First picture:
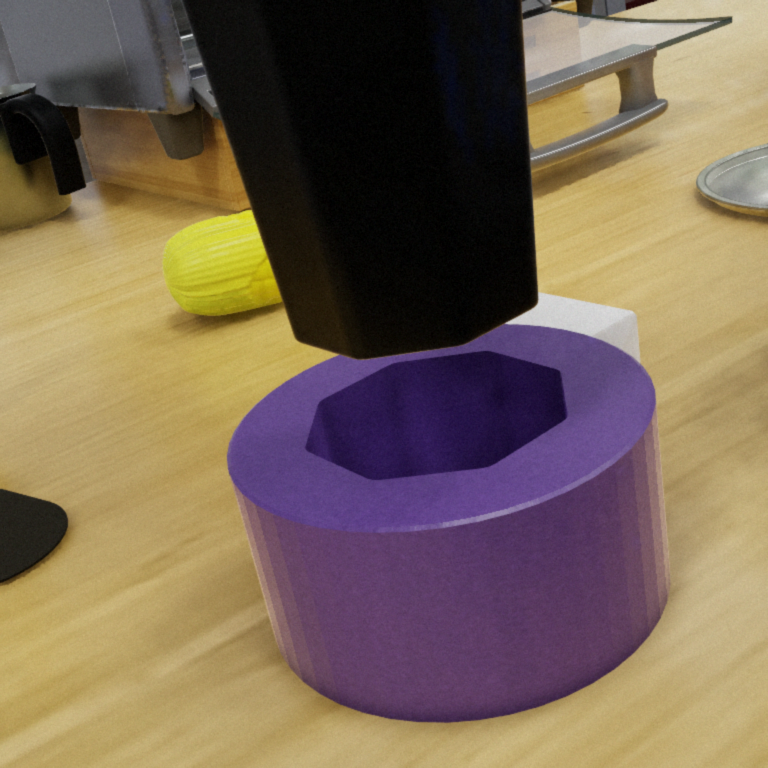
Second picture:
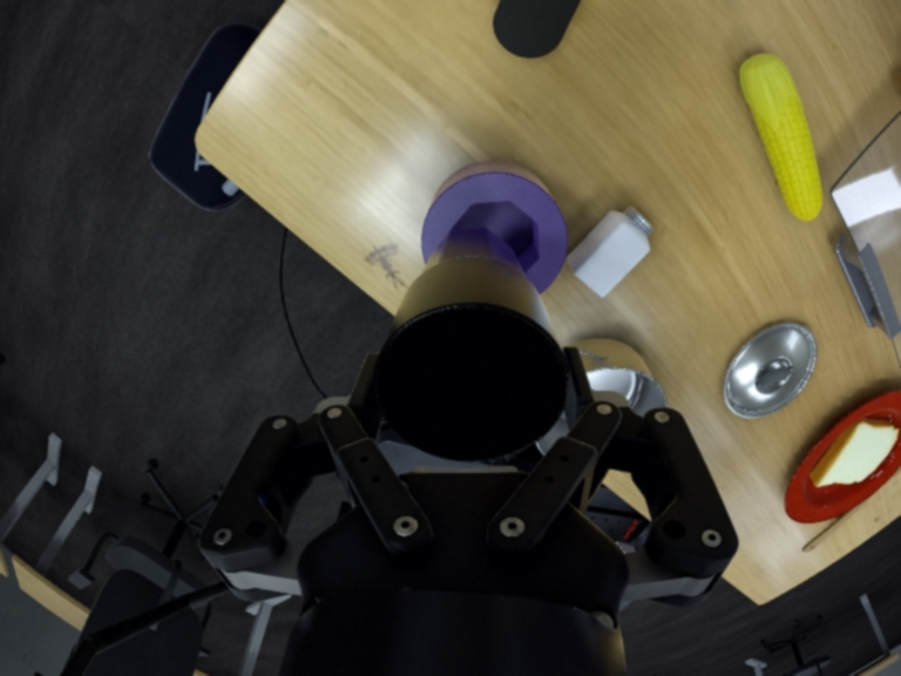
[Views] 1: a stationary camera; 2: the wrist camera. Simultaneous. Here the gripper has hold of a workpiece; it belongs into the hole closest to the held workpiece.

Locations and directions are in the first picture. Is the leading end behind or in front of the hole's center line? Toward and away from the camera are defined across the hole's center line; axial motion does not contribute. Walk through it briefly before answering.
The first picture: leading end at (417, 307), hole at (435, 409)
The second picture: leading end at (472, 266), hole at (494, 244)
Let g be the gap along the axis, d the offset away from the first picture's camera, and s the offset to the right in the first picture
s ≈ 0.1 mm
In the first picture it looks 21.7 mm out along the axis: 0.9 g + 0.44 d = 21.7
In the second picture it looks -15.2 mm across the axis (right is positive): 0.99 d + 0.11 s = -15.2
Solving: g = 31.6 mm, d = -15.4 mm
Final answer: in front

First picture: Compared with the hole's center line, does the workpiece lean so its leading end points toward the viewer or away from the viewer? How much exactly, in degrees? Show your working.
If it were straight, the workpiece would be seen about 69° from end-on
It's seen about 70° from end-on
Its tail end leans 70 - 69 = 1° away from the viewer, so its leading end points toward the viewer
Final answer: 1 degree toward
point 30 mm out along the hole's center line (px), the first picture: (414, 291)
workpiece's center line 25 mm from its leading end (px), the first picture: (396, 193)
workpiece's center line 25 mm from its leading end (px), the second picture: (472, 282)
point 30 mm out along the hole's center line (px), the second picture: (496, 260)
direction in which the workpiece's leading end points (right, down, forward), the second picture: [0.04, -0.51, 0.86]
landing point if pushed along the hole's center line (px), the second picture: (472, 249)
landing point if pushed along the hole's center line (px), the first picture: (441, 439)

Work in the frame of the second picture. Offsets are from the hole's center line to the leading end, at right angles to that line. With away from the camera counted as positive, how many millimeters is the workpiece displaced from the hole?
2.8 mm

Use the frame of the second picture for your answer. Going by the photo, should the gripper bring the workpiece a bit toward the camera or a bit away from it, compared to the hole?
A bit toward the camera, 2.8 mm.
